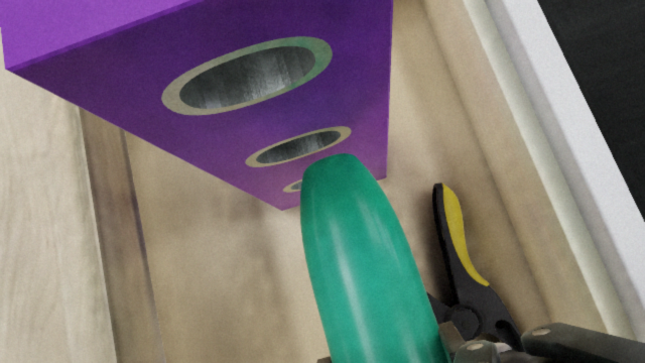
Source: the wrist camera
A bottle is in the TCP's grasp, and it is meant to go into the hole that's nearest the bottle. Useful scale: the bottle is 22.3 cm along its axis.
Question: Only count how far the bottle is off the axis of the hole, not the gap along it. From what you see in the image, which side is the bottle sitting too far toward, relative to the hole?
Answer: The right

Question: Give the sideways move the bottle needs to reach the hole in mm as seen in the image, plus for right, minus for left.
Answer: -12.3 mm

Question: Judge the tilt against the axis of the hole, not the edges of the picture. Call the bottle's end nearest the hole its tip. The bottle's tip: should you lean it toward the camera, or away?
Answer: toward

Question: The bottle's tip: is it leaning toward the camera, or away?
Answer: away
